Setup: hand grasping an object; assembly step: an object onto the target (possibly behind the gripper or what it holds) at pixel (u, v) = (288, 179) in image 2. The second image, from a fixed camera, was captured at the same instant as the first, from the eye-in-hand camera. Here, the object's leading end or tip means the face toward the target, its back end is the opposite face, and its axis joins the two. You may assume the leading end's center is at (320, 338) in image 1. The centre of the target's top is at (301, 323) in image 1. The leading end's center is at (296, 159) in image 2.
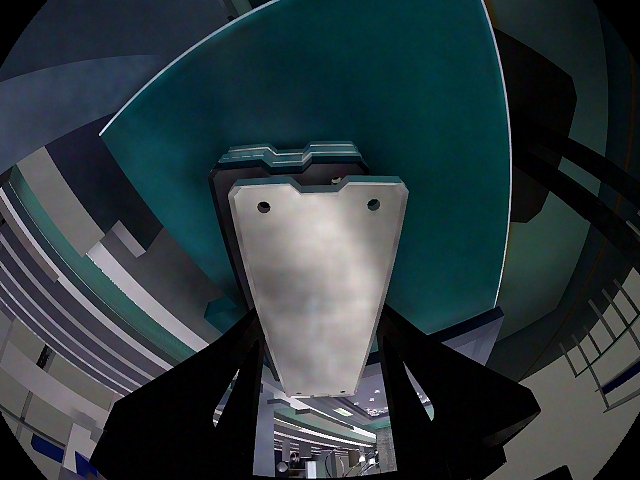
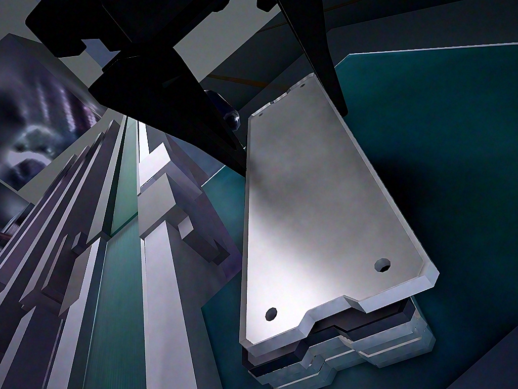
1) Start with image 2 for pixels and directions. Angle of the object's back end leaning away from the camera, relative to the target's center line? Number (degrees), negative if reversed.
1
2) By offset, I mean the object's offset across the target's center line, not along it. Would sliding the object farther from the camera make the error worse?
No
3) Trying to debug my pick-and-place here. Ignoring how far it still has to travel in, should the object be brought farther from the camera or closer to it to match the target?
Farther
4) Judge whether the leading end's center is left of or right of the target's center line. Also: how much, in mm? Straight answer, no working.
right, 8.6 mm
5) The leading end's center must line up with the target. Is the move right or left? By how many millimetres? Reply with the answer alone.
left, 8.6 mm
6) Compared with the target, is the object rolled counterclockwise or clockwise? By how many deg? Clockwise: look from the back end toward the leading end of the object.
0°
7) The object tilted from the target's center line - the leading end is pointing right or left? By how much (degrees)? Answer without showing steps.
0°
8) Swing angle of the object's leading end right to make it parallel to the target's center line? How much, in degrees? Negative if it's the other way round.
0
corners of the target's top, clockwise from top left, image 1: (205, 168), (370, 159), (342, 378), (275, 380)
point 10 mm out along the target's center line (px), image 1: (301, 339)
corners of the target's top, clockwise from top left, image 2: (246, 135), (309, 93), (416, 310), (242, 376)
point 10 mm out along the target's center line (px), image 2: (277, 165)
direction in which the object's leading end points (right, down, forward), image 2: [0.58, 0.67, 0.47]
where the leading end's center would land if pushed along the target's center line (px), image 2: (306, 172)
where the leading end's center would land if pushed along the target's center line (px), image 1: (319, 324)
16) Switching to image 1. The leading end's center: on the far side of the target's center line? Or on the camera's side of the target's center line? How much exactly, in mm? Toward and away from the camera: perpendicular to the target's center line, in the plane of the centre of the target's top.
far side, 2.1 mm
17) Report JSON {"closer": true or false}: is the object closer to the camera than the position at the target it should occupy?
{"closer": false}
